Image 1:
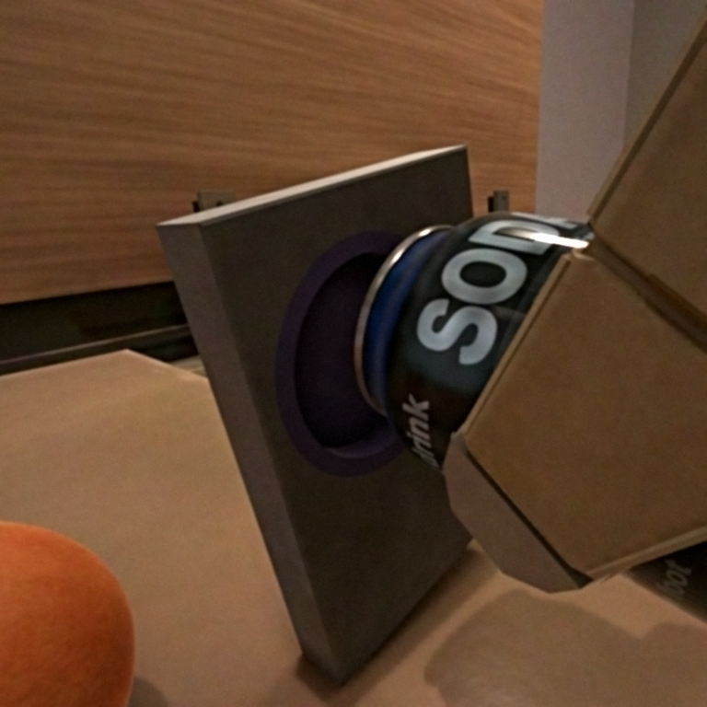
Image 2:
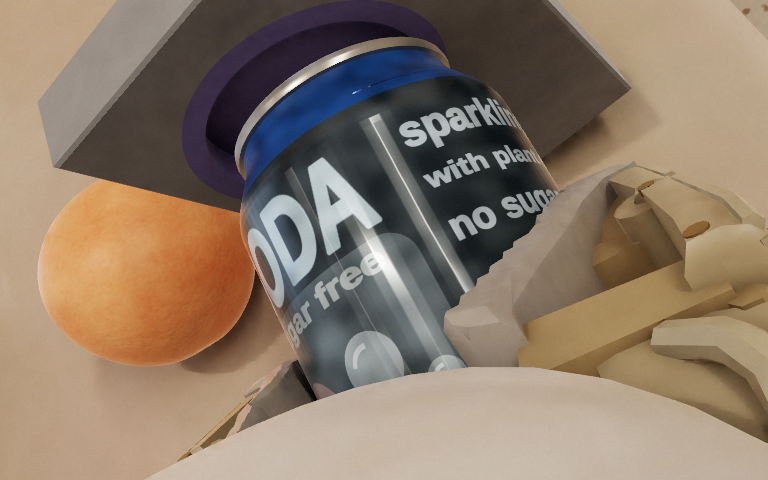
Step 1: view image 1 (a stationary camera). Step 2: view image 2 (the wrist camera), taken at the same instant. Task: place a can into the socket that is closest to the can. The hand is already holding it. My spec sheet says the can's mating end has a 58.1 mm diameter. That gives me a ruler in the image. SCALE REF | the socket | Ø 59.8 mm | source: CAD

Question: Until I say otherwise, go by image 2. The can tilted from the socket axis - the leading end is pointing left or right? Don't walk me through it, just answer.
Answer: Left
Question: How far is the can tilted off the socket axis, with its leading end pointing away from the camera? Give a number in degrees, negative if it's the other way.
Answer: -9
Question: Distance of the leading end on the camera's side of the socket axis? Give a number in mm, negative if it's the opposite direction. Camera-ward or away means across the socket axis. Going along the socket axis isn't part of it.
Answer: 11
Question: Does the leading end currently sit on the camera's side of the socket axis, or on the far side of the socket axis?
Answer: Camera's side
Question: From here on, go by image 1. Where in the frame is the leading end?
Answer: (423, 324)
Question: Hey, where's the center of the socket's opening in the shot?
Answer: (375, 356)
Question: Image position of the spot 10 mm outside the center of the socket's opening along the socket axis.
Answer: (402, 362)
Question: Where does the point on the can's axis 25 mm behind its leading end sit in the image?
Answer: (502, 352)
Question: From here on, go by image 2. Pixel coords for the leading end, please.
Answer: (343, 116)
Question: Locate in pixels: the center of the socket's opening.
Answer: (321, 115)
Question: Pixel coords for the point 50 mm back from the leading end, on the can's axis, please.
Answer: (443, 303)
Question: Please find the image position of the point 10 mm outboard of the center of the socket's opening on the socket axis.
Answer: (335, 144)
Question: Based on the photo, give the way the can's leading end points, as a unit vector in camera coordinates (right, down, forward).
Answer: [-0.44, -0.85, 0.30]
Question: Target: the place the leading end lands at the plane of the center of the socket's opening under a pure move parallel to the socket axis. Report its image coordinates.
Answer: (325, 81)
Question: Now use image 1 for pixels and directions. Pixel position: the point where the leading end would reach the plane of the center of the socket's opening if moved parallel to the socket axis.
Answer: (391, 320)
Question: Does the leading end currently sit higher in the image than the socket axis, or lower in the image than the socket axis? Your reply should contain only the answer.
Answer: Higher
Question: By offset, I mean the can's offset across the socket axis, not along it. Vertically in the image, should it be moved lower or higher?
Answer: Lower
